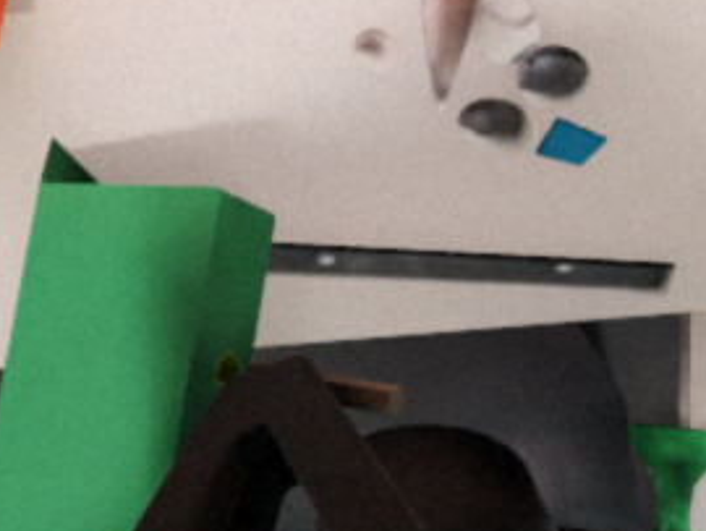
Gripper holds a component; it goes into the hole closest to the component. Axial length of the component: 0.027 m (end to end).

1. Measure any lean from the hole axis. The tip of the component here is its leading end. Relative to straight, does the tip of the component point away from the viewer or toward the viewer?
away
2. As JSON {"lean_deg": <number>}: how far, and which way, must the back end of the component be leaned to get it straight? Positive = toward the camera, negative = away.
{"lean_deg": -7.4}
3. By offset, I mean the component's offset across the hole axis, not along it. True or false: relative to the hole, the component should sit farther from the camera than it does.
True
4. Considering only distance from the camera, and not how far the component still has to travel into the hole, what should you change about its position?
Move it farther from the camera
